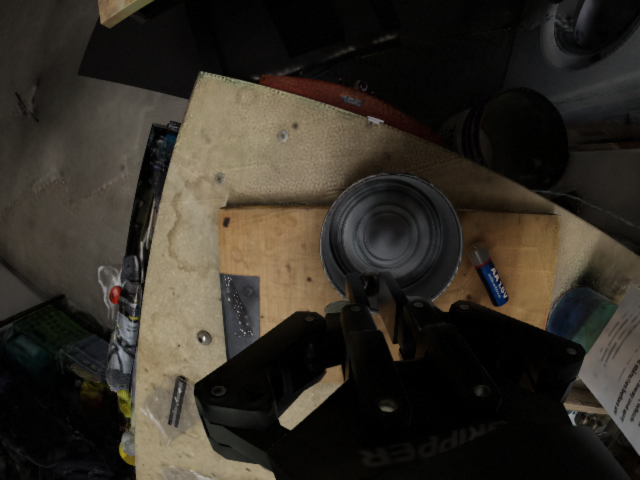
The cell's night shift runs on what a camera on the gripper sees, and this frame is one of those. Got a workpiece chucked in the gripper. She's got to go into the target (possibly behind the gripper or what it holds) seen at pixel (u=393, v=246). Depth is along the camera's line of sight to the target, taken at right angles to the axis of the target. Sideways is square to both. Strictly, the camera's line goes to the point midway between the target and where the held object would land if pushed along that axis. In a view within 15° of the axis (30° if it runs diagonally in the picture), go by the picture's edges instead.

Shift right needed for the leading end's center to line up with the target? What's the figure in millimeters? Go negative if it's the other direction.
20.5
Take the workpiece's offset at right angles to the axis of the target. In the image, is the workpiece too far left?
Yes
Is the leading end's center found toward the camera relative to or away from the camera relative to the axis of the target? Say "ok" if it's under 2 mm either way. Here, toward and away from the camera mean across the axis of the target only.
Away
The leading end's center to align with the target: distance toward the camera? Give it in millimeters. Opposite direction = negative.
9.7
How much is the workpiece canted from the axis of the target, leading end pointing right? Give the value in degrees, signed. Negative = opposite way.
-5
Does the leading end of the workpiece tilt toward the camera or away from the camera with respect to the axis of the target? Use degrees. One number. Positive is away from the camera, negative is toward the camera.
-6
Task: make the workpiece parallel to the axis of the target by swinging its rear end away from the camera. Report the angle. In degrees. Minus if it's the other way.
-6
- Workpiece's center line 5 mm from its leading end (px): (369, 287)
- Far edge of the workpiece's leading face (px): (372, 295)
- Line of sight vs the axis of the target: 15°
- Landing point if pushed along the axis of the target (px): (365, 273)
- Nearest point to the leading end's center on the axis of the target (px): (398, 254)
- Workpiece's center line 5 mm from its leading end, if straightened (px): (368, 287)
